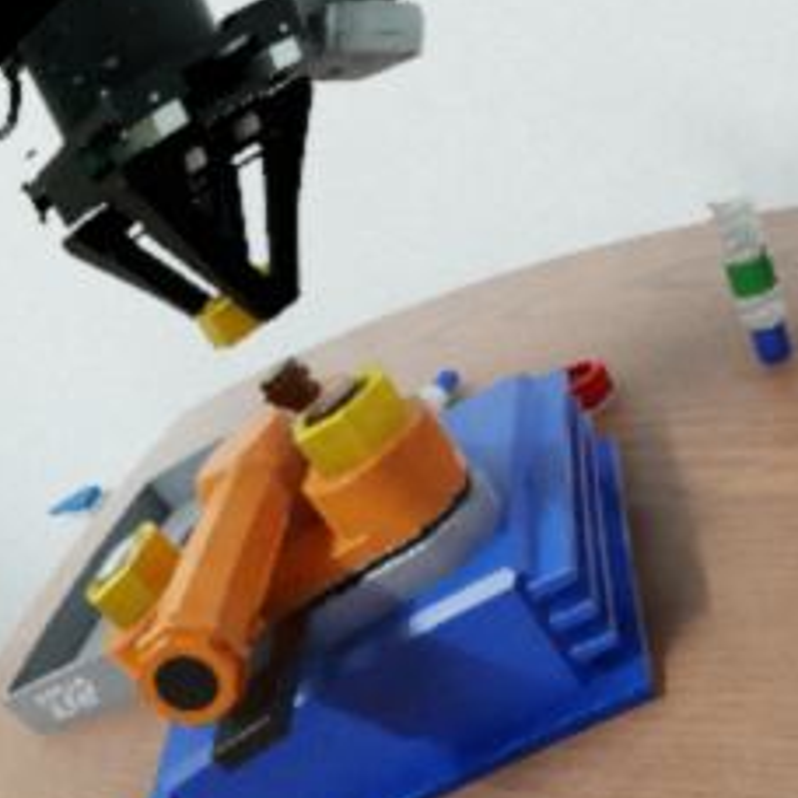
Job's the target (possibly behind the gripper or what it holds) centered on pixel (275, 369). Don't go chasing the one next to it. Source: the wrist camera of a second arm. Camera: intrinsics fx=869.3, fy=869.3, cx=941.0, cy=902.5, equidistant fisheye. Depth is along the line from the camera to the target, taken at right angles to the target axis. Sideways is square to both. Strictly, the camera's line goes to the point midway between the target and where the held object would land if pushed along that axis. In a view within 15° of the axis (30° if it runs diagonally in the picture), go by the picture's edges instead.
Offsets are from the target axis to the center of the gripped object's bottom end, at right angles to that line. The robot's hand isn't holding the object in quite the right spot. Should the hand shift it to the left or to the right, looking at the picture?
It should shift it to the left.
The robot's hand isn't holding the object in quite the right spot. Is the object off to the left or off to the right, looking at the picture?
It's off to the right.
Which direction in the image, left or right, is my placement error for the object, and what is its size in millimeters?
Right, 2.9 mm
